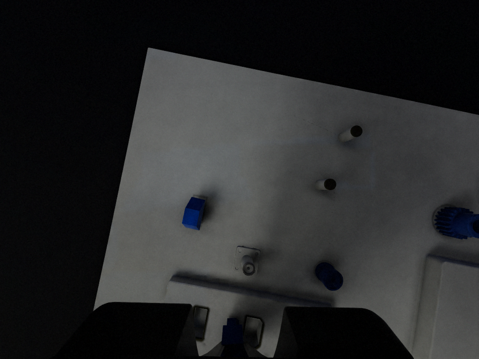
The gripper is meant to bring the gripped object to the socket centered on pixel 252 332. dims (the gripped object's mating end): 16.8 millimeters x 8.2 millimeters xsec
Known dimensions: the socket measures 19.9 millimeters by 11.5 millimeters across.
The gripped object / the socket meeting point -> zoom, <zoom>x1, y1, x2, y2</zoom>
<zoom>190, 259, 290, 359</zoom>
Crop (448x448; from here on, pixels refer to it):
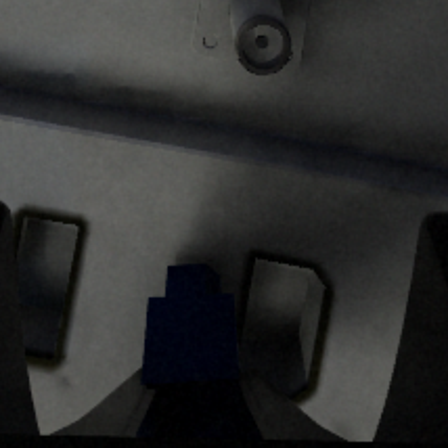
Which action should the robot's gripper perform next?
Twist the gripped object 14 degrees clockwise, as seen from its tail end. Shift the gripped object 13 mm right and 4 mm away from the camera. Then guide it straight in.
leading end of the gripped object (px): [196, 319]
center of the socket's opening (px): [280, 331]
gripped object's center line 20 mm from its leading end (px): [194, 429]
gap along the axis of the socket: 2 mm
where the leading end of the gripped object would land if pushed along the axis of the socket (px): [196, 311]
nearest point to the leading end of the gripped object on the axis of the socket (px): [281, 339]
